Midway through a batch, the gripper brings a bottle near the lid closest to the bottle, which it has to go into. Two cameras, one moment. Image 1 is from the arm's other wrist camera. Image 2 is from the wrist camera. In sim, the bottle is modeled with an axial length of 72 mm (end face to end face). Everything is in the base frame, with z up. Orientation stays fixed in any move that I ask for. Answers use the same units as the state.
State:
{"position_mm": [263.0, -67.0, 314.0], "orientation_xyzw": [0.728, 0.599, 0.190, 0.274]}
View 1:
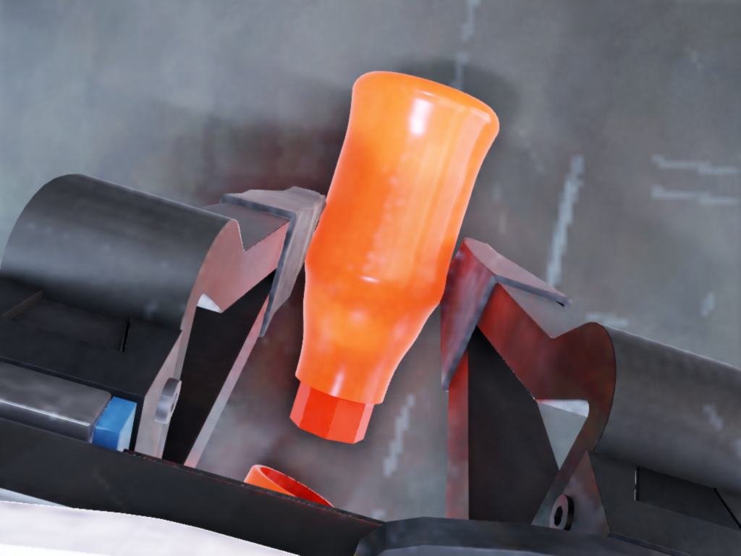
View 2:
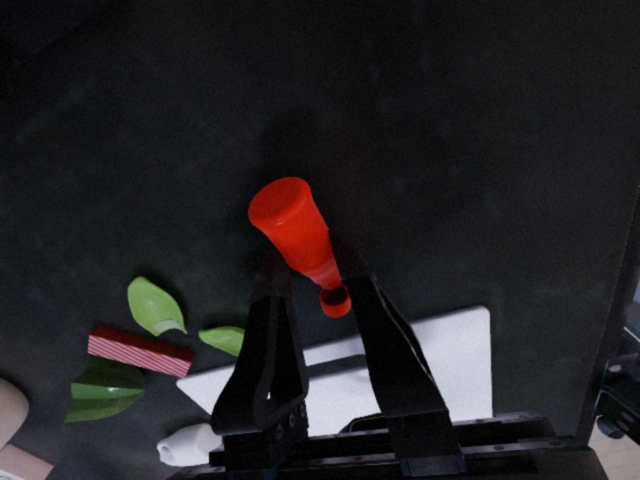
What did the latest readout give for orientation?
[0.728, 0.599, 0.190, 0.274]
